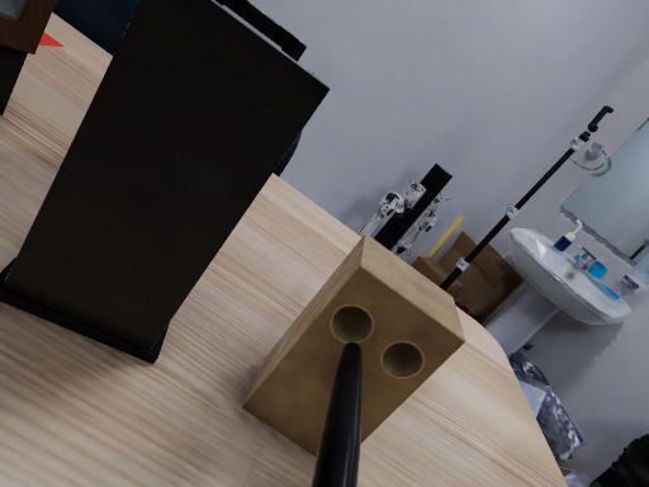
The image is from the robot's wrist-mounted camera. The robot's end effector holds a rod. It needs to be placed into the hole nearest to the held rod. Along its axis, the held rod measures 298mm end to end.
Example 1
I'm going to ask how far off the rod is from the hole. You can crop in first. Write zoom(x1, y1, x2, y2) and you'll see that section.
zoom(290, 280, 420, 410)
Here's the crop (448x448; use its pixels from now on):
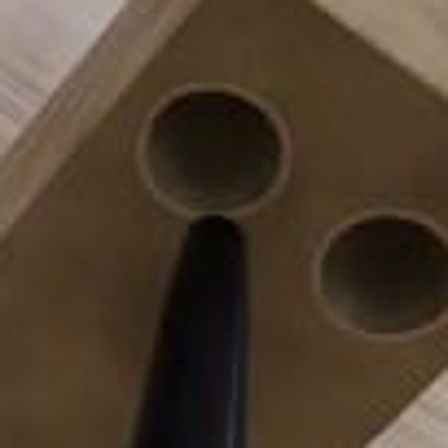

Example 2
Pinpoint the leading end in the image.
(215, 235)

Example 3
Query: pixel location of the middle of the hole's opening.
(212, 152)

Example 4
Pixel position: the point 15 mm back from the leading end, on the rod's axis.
(204, 315)

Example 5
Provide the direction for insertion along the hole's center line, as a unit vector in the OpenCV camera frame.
[0.13, -0.33, 0.93]

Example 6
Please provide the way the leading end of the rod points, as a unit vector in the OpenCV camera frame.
[0.13, -0.33, 0.94]

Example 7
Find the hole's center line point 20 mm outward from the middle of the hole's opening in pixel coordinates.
(197, 251)

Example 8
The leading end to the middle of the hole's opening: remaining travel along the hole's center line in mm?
6 mm

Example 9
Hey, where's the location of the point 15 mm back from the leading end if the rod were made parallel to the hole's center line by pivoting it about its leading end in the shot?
(204, 315)

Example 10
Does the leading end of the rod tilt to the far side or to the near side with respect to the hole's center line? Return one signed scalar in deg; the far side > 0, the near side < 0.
0

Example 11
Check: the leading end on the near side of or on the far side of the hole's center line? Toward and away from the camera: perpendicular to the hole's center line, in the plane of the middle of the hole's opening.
Far side
